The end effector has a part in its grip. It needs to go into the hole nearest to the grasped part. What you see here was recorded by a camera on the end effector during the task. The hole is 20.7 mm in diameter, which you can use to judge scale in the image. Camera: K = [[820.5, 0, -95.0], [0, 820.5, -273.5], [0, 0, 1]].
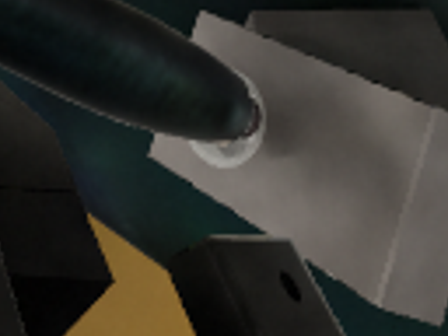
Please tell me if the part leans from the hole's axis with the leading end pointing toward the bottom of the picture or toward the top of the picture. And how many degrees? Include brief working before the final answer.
Leading end at (245, 117)
50 mm back along its center line: (111, 57)
If it were straight, that would be at (112, 59)
The difference has a component of 1.8 px toward the top of the picture
At about 4.7 px/mm, that's 1.8 / 4.7 = 0.4 mm
Its tail end leans asin(0.4 / 50) = 0° that way
So: 0°
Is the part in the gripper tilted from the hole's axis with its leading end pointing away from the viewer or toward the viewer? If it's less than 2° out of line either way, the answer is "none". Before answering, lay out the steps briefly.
Leading end at (245, 117)
50 mm back along its center line: (111, 57)
If it were straight, that would be at (112, 59)
The difference has a component of 1.8 px away from the viewer
At about 3.57 px/mm, that's 1.8 / 3.57 = 0.5 mm
Its tail end leans asin(0.5 / 50) = 1° that way, so its leading end points toward the viewer
So: none
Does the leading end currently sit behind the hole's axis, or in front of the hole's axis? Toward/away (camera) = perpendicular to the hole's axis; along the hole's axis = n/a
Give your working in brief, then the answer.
Leading end at (245, 117), hole at (222, 116)
Gap along the axis ≈ 10.6 mm
Pushed straight in, it lands at (269, 128)
Its miss has a component of 49.2 px toward the viewer
Scale that way ≈ 3.63 px/mm
Offset = 49.2 / 3.63 = 13.6 mm
So: in front
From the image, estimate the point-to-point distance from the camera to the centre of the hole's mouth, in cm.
25.7 cm
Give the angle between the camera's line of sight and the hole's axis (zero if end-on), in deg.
35
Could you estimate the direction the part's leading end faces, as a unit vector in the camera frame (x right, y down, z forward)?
[0.77, 0.47, 0.43]
